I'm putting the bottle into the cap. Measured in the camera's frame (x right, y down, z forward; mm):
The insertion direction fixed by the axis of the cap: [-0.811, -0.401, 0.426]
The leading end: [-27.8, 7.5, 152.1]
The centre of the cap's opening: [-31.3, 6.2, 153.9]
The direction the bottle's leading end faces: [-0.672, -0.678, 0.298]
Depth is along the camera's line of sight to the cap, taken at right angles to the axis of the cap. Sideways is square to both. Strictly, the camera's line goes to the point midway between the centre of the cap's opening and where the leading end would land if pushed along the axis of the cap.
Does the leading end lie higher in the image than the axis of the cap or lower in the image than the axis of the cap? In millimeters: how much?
Higher, 0.4 mm

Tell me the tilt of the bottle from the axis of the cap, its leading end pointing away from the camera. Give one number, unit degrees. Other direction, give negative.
-10

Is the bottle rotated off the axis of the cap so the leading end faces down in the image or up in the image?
Up
